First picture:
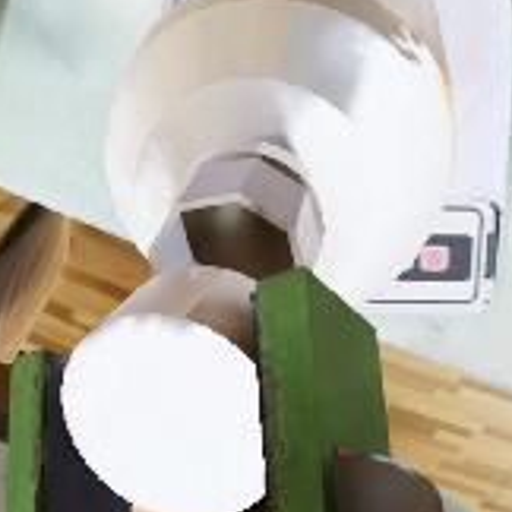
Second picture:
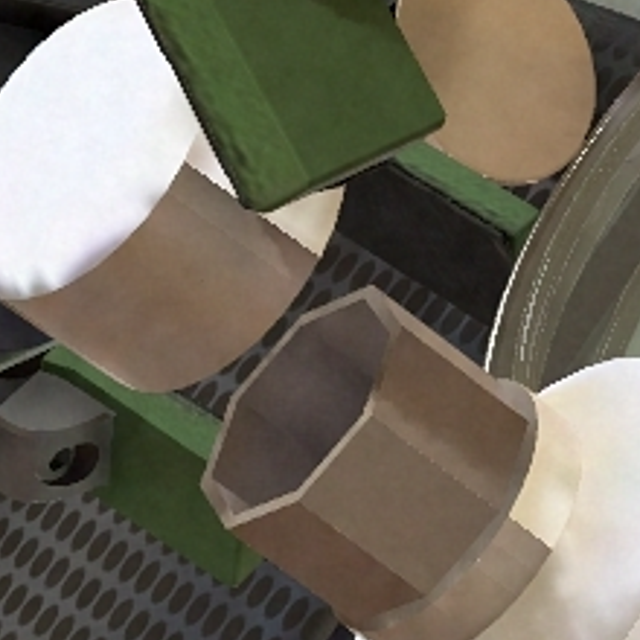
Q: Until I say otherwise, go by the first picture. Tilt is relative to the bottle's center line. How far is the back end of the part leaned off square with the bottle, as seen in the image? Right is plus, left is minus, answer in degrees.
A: -9°

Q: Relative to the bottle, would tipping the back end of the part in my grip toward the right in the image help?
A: Yes

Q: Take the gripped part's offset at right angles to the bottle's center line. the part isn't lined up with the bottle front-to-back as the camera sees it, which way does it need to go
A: forward, toward the camera

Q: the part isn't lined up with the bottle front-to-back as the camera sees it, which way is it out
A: back, away from the camera

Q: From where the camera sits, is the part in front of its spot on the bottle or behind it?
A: behind

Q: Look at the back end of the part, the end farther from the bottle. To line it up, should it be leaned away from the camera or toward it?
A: Away

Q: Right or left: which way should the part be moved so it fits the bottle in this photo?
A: left

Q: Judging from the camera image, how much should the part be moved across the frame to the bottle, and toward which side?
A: 3.4 mm toward the left
